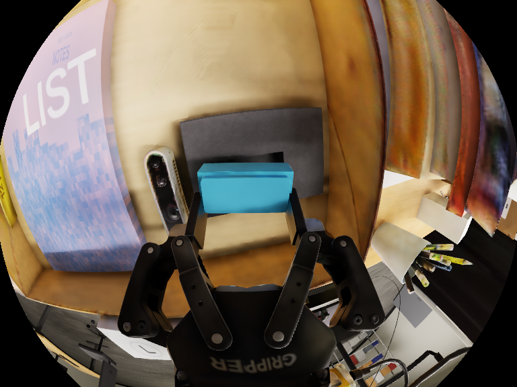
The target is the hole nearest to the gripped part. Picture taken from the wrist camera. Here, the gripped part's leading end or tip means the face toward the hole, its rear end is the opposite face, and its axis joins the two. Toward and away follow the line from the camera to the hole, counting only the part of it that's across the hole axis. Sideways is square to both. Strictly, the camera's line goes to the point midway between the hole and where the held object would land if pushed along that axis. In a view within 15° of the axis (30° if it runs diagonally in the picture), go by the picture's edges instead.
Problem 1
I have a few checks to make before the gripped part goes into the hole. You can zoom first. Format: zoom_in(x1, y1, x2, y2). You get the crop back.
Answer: zoom_in(160, 130, 300, 270)
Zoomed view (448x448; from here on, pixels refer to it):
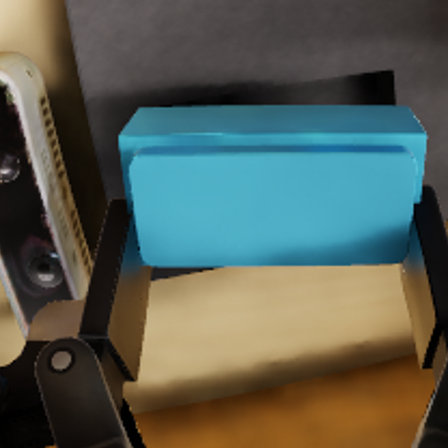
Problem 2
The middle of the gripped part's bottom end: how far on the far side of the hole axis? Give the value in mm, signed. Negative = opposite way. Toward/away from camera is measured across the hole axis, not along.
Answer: -2.2
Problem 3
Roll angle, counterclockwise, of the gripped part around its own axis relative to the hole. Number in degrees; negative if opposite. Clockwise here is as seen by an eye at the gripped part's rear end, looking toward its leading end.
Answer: -7
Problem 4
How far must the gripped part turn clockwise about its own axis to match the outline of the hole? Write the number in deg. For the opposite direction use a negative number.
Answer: -7
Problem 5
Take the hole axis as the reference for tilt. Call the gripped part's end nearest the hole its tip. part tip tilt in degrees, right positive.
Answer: 12
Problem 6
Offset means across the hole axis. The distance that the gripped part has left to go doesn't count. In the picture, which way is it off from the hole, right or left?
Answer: left
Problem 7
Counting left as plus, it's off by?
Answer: 2.3 mm
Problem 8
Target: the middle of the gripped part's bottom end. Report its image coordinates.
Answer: [273, 167]
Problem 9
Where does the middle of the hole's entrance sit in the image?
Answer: [276, 154]
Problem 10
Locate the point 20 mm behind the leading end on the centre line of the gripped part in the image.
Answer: [272, 205]
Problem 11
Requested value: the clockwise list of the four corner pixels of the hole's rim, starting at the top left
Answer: [135, 111], [393, 69], [401, 194], [163, 241]
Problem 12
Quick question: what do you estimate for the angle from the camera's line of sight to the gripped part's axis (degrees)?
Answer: 23°
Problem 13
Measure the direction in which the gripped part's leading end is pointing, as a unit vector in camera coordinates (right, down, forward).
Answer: [-0.05, -0.45, 0.89]
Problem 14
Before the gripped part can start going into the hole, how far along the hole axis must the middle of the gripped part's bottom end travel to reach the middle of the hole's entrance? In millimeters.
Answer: 13.5 mm
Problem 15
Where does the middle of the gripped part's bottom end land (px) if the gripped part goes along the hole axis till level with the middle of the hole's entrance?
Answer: [265, 152]
